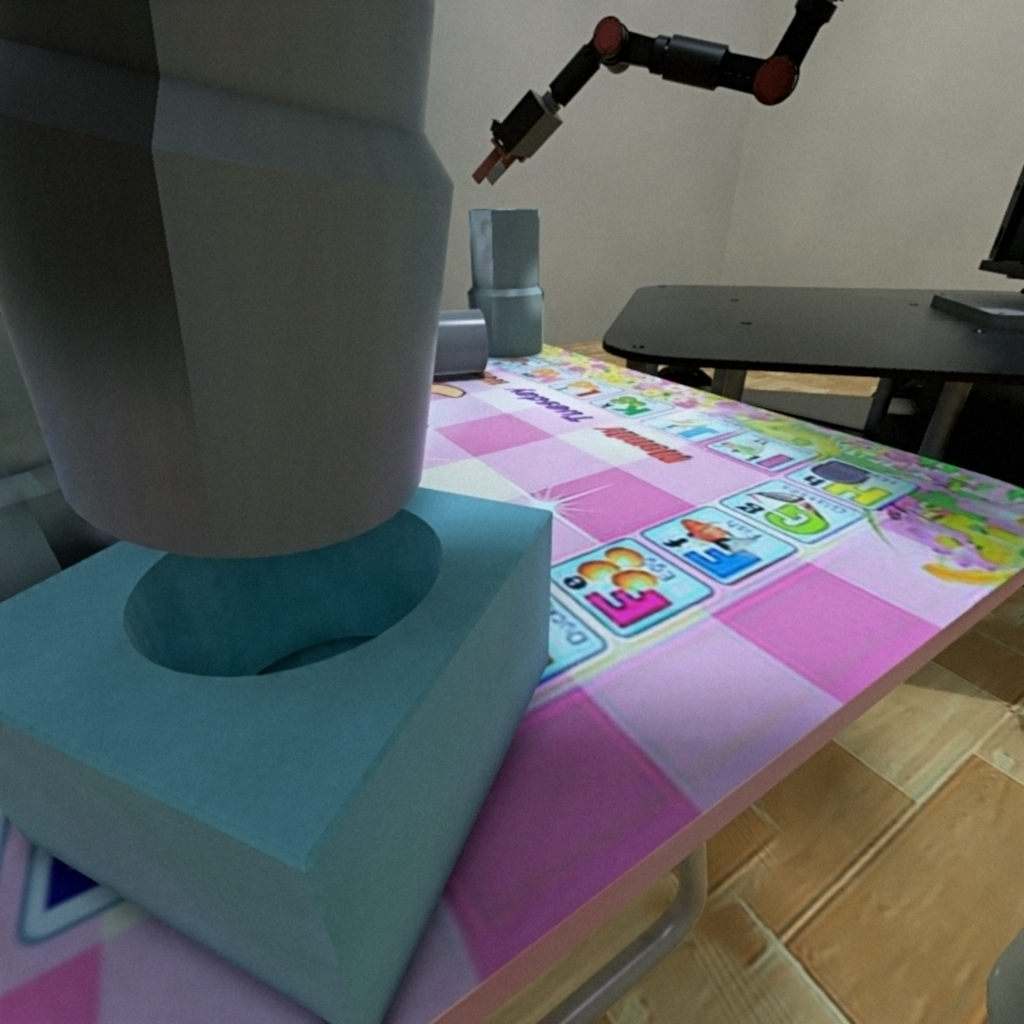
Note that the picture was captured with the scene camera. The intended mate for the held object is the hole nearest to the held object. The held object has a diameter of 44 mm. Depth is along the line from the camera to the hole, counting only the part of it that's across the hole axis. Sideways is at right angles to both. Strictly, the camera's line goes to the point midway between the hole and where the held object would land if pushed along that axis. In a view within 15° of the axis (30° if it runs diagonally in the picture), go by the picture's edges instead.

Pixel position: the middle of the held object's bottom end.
(262, 453)
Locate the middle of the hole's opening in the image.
(295, 566)
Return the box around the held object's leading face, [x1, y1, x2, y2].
[59, 387, 422, 557]
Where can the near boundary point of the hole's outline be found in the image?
(320, 661)
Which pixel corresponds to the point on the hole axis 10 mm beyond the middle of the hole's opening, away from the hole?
(282, 512)
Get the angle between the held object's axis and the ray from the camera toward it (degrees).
59.7
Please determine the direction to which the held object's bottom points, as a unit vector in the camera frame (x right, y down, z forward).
[-0.19, 0.81, 0.56]
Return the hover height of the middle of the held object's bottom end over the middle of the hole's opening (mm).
21
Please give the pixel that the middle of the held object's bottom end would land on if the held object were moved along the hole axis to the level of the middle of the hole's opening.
(294, 575)
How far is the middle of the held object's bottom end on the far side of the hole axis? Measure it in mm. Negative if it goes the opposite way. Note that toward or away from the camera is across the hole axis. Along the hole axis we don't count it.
-2
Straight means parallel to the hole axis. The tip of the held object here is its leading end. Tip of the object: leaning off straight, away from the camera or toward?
Away
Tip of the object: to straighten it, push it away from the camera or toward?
Toward
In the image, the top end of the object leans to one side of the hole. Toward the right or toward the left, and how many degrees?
Toward the right, 7.7°
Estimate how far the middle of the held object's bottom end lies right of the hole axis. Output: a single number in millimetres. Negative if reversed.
-1
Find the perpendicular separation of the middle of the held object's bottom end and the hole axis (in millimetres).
2
